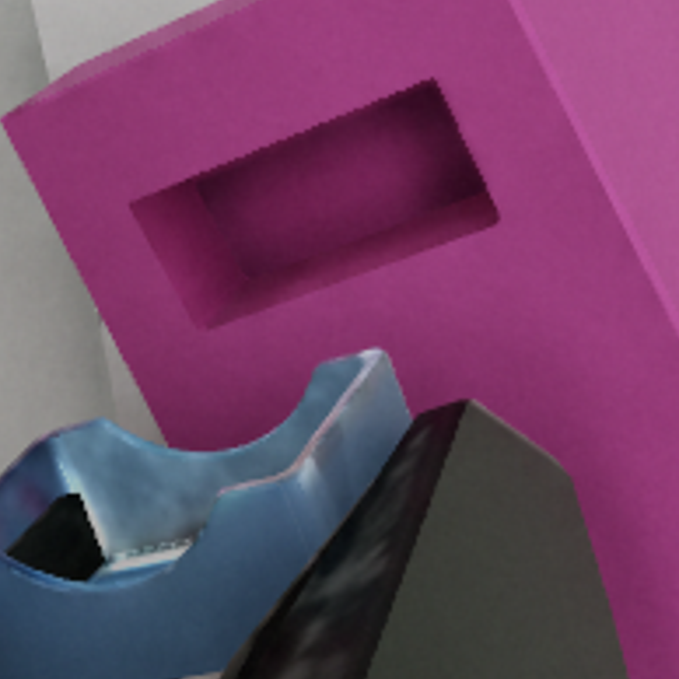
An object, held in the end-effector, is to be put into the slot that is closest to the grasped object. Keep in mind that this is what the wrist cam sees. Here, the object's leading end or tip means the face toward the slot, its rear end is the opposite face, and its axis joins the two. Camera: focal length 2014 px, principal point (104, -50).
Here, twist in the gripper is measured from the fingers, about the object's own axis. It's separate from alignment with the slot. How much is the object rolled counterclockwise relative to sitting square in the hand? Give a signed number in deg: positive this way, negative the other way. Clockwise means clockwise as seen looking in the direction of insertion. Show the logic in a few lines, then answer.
Across its leading end, its midline runs from (208, 388) to (271, 535)
Square in the fingers, that would run from (208, 388) to (271, 535)
So it's rolled about 0°
Answer: 0
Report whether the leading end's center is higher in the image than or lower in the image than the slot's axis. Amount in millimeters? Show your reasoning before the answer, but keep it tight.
Leading end at (240, 462), slot at (309, 211)
Gap along the axis ≈ 21.4 mm
Pushed straight in, it lands at (355, 311)
Its miss has a component of 91.0 px down in the image
Scale that way ≈ 13.94 px/mm
Offset = 91.0 / 13.94 = 6.5 mm
Answer: lower, 6.5 mm
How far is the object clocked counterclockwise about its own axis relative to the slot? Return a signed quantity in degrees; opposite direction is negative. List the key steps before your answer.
Across its leading end, its midline runs from (208, 388) to (271, 535)
Matched to the slot, that would run from (203, 390) to (276, 533)
So it's rolled about 4° clockwise
Answer: -4
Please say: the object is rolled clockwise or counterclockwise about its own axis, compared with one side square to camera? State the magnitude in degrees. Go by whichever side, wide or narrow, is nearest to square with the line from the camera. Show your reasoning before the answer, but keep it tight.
Across its leading end, its midline runs from (208, 388) to (271, 535)
Square to the camera, that would run from (176, 409) to (304, 515)
So it's rolled about 33° clockwise
Answer: clockwise, 33°
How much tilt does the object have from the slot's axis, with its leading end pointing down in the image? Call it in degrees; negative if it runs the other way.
0
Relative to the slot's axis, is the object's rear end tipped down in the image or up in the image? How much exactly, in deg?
0°
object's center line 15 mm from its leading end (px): (133, 599)
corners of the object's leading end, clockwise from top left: (42, 430), (391, 342), (456, 496), (103, 570)
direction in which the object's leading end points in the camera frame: [0.42, -0.24, 0.88]
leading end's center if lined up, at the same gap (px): (186, 346)
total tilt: 0°
